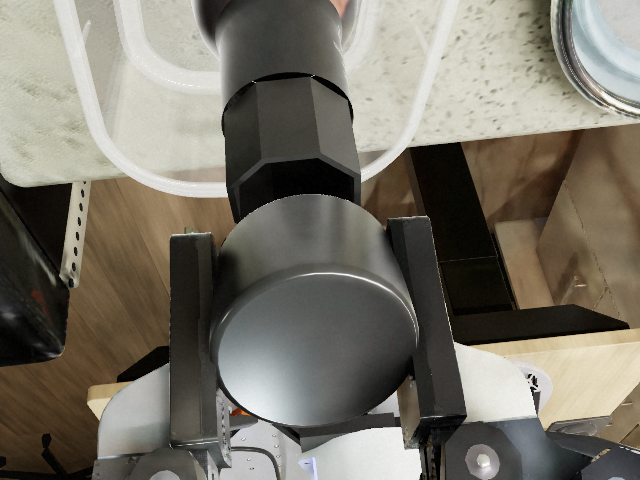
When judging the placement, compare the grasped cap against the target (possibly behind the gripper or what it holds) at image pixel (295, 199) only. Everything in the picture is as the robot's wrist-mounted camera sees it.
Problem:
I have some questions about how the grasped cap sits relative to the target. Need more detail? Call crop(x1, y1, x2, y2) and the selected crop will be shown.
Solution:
crop(150, 50, 520, 420)
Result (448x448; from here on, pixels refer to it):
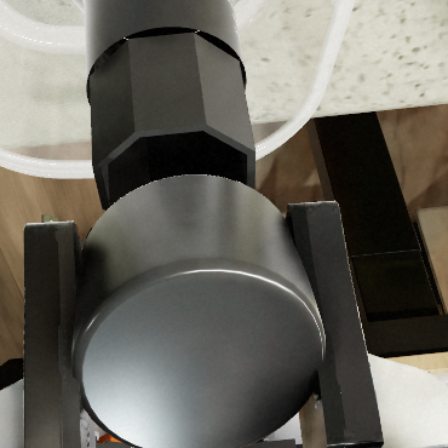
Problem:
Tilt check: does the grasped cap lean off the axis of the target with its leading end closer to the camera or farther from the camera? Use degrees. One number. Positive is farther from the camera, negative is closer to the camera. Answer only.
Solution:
+25
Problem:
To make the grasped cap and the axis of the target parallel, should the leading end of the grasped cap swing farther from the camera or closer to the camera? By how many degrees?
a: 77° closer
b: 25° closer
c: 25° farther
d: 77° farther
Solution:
b
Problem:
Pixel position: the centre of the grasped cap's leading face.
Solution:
[188, 269]
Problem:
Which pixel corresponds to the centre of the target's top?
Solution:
[176, 181]
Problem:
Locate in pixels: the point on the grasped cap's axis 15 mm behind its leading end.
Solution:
[195, 327]
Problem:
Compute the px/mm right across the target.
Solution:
5.9
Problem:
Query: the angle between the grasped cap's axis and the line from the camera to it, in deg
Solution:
33
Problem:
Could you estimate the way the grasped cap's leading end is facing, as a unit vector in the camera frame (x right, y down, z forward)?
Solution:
[-0.09, -0.51, 0.86]
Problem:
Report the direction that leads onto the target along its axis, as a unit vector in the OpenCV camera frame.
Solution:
[-0.10, -0.82, 0.57]
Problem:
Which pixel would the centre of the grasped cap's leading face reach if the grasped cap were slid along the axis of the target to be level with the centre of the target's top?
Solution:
[178, 181]
